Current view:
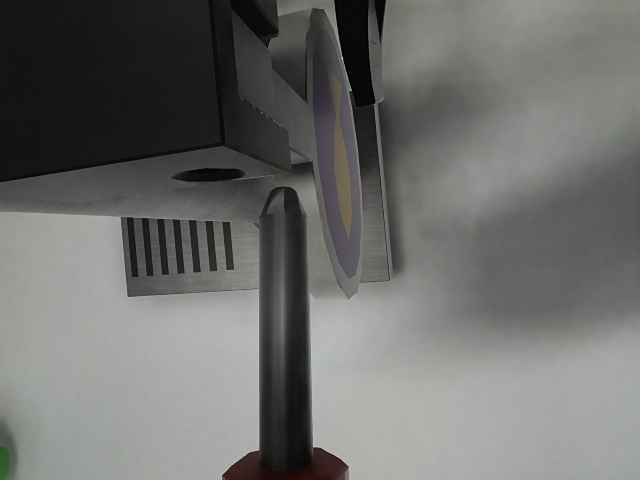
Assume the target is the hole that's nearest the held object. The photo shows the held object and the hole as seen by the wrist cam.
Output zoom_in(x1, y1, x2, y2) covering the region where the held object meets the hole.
zoom_in(110, 70, 440, 400)
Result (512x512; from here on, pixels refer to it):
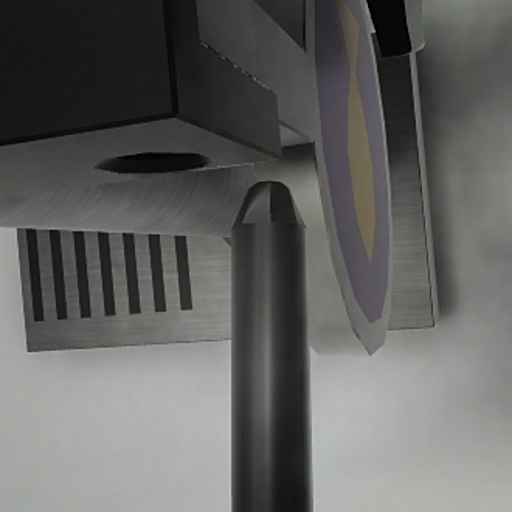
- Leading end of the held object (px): [269, 185]
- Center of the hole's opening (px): [155, 159]
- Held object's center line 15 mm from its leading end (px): [271, 360]
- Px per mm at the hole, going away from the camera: 2.5
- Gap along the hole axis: 3 mm
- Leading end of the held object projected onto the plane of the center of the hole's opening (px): [266, 155]
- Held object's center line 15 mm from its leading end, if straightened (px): [284, 357]
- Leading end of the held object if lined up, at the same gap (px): [158, 190]
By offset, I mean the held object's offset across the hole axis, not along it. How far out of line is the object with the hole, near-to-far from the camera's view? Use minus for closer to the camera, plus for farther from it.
+1 mm
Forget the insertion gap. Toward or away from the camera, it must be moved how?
Toward the camera
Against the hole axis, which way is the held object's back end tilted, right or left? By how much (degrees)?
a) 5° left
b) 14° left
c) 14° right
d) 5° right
a
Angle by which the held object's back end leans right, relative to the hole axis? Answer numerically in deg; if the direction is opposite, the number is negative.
-5
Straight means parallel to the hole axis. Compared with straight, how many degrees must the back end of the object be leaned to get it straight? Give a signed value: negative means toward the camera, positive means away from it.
+9°
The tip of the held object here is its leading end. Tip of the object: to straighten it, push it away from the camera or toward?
Toward
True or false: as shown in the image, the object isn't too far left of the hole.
True
